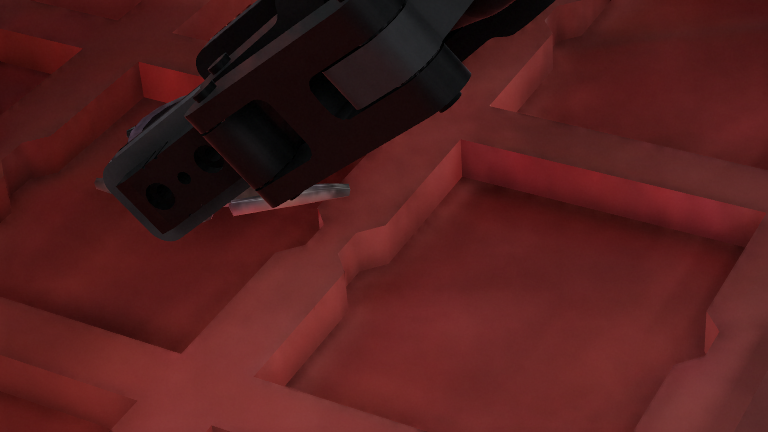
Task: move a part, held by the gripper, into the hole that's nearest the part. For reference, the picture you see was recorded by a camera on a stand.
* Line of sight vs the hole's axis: 55.9 deg
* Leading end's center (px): [235, 170]
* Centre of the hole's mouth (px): [156, 191]
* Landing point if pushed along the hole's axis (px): [236, 176]
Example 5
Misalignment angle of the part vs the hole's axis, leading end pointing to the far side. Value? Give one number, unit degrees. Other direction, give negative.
-4.5
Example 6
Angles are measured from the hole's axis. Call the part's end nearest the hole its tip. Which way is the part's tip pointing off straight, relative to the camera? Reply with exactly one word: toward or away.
toward
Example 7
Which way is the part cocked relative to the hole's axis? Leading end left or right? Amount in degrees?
0.9 deg right
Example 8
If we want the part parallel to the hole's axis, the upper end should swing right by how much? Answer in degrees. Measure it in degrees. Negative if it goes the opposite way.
0.9
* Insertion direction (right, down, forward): [0.06, 0.81, 0.58]
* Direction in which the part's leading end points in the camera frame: [0.09, 0.85, 0.52]
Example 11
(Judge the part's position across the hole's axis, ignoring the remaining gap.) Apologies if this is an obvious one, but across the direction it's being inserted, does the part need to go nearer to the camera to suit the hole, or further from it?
nearer
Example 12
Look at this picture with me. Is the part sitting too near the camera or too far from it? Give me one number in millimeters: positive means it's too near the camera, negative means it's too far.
-1.2 mm
